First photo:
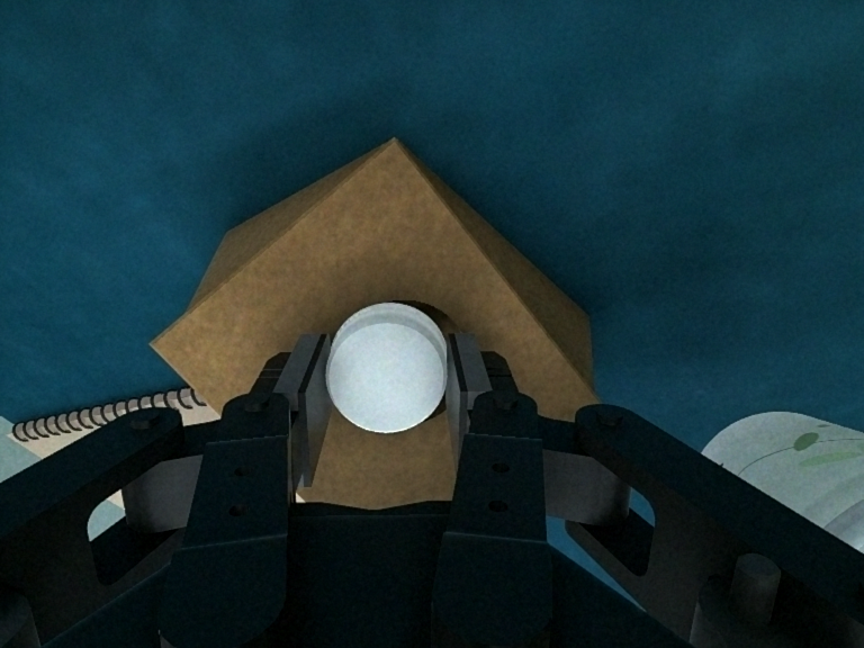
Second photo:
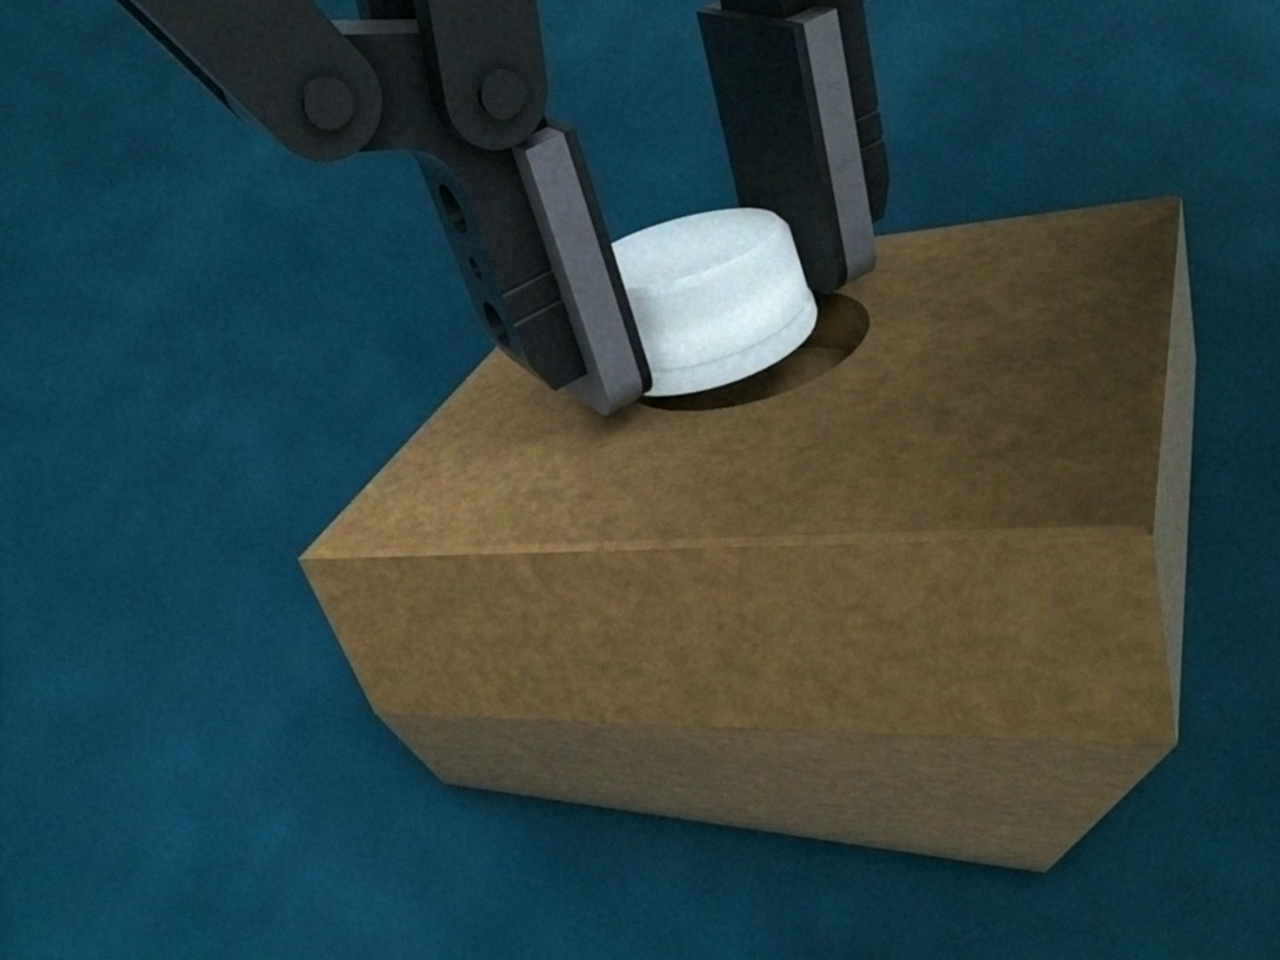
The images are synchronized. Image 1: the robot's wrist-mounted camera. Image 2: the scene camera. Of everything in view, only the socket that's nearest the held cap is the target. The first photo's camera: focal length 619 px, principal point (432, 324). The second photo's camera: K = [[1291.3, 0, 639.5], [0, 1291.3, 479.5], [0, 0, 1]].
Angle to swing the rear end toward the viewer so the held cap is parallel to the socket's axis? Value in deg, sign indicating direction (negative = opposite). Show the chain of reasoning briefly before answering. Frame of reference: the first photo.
Leading end at (389, 358)
10 mm back along its center line: (388, 370)
If it were straight, that would be at (389, 370)
The difference has a component of 0.4 px toward the viewer
At about 3.77 px/mm, that's 0.4 / 3.77 = 0.1 mm
Its rear end leans asin(0.1 / 10) = 1° that way, so its leading end points away from the viewer
So: -1
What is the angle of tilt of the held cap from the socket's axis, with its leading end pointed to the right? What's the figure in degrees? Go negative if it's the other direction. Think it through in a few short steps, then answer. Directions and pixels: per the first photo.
Leading end at (389, 358)
10 mm back along its center line: (388, 370)
If it were straight, that would be at (389, 370)
The difference has a component of 0.8 px to the left
At about 3.98 px/mm, that's 0.8 / 3.98 = 0.2 mm
Its rear end leans asin(0.2 / 10) = 1° that way, so its leading end points to the right
So: 1
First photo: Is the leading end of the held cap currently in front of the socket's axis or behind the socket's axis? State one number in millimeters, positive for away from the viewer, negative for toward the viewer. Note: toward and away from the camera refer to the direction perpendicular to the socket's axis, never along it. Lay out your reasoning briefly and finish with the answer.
The first photo: leading end at (389, 358), socket at (403, 364)
The second photo: leading end at (711, 344), socket at (743, 346)
Let g be the gap along the axis, d the offset away from the first photo's camera, and s the offset to the right in the first photo
s ≈ -3.8 mm
In the first photo it looks -1.7 mm out along the axis: 0.32 g + 0.95 d + 0.03 s = -1.7
In the second photo it looks 1.5 mm out along the axis: 0.92 g - 0.36 d + 0.19 s = 1.5
Solving: g = 1.6 mm, d = -2.2 mm
So: -2.2
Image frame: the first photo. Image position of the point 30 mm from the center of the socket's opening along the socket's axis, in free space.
(405, 406)
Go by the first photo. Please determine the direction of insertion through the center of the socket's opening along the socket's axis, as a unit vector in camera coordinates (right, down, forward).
[-0.06, -0.25, 0.97]
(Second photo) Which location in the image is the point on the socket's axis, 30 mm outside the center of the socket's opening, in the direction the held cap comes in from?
(687, 142)
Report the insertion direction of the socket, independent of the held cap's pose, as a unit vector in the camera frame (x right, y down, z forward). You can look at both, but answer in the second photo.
[0.28, 0.84, 0.47]
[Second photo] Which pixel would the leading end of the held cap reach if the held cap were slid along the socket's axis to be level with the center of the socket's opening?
(713, 354)
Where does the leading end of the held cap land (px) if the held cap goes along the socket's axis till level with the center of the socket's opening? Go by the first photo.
(389, 356)
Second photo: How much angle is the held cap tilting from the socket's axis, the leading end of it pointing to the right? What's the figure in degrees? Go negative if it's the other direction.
1
